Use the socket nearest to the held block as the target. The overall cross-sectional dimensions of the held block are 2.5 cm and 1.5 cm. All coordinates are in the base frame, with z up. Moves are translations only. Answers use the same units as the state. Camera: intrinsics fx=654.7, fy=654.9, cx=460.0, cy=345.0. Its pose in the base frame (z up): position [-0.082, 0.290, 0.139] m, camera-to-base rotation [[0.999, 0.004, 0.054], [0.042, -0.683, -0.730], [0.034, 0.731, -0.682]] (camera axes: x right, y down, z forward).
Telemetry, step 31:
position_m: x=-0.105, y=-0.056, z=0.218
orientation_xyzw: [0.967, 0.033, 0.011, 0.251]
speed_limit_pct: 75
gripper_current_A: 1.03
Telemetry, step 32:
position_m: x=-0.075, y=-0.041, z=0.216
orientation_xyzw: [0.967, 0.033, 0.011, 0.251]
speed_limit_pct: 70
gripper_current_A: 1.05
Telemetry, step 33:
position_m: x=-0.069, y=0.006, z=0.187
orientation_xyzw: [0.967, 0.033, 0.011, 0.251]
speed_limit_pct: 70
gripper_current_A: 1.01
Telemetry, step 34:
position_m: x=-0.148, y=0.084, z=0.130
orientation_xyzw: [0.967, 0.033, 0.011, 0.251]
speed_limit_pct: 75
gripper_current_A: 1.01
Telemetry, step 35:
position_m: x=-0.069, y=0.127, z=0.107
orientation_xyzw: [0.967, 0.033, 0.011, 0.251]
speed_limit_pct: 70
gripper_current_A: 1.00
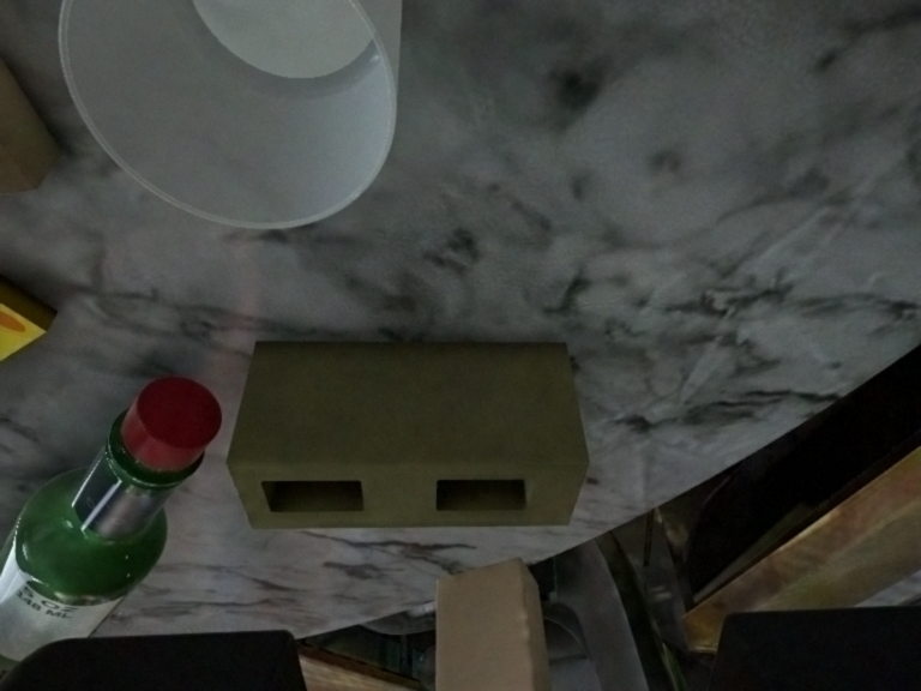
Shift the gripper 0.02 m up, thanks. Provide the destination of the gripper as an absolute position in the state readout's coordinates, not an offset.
x=-0.069, y=0.127, z=0.127
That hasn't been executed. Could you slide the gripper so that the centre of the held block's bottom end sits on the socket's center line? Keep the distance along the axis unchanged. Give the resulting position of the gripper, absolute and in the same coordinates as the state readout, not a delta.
x=-0.070, y=0.142, z=0.107
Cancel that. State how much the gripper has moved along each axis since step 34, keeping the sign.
x=0.079, y=0.043, z=-0.023
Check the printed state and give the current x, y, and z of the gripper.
x=-0.069, y=0.127, z=0.107
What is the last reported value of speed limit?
70%
